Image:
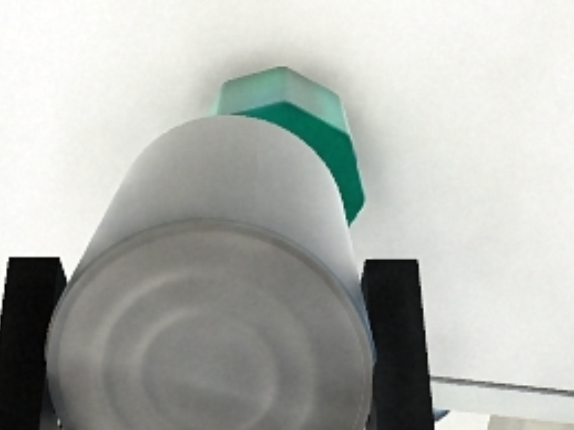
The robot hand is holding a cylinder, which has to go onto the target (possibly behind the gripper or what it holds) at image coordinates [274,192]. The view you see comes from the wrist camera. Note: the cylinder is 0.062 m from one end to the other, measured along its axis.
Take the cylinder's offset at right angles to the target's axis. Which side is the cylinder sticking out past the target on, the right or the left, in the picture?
left

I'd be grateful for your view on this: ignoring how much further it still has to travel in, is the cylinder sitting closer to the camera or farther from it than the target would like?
closer

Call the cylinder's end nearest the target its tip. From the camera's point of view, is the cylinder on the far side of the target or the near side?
The near side

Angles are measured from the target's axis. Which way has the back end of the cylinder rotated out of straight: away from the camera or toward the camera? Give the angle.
Toward the camera, 2°
